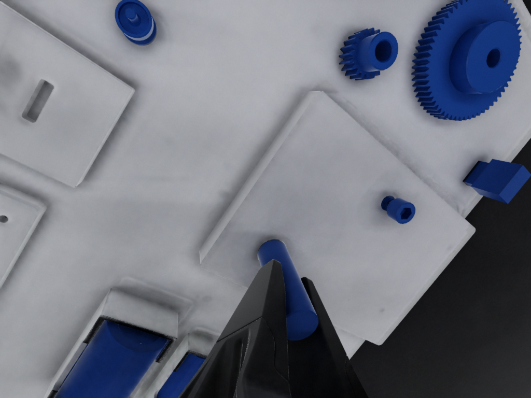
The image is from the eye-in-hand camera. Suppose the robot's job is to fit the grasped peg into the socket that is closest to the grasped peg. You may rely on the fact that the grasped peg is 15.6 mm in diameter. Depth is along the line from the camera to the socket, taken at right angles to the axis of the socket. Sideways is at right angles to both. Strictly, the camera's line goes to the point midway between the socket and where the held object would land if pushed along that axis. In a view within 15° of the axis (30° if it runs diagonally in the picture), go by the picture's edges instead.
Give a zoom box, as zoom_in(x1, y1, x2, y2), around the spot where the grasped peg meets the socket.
zoom_in(220, 200, 350, 330)
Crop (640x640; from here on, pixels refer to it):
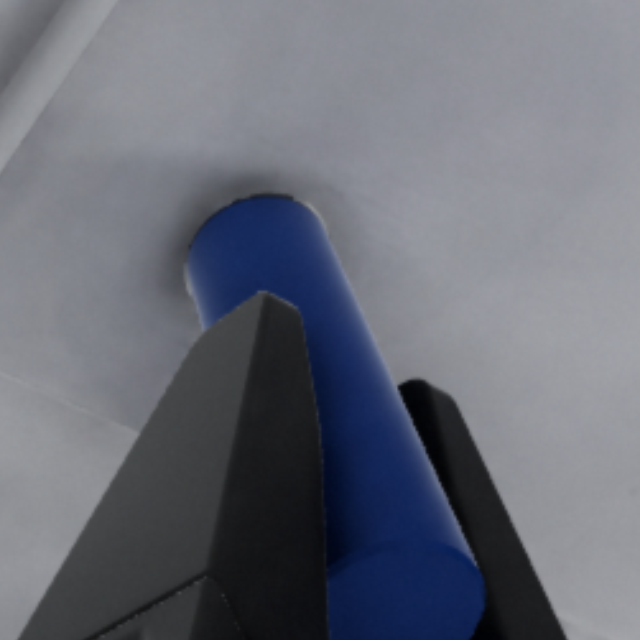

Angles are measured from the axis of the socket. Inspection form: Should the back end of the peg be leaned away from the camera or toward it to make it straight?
The back end should be leaned 2° toward the camera.

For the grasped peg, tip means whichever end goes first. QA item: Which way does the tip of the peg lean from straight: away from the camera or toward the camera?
The tip leans 2° toward the camera.
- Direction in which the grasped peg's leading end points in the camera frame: [-0.18, -0.40, 0.90]
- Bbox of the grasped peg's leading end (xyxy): [186, 192, 327, 314]
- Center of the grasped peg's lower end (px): [257, 254]
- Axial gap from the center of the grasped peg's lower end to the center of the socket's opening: 3.3 mm
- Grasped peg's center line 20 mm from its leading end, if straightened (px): [317, 360]
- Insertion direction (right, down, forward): [-0.26, -0.33, 0.91]
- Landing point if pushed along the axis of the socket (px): [249, 240]
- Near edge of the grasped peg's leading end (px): [227, 202]
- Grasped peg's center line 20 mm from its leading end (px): [300, 375]
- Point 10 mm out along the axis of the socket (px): [286, 310]
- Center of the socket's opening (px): [259, 262]

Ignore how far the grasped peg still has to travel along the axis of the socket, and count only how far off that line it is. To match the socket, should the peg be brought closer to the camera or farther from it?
Farther

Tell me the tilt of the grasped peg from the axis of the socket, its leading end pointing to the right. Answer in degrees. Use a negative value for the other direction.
6

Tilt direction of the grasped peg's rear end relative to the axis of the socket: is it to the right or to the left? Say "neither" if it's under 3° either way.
Left
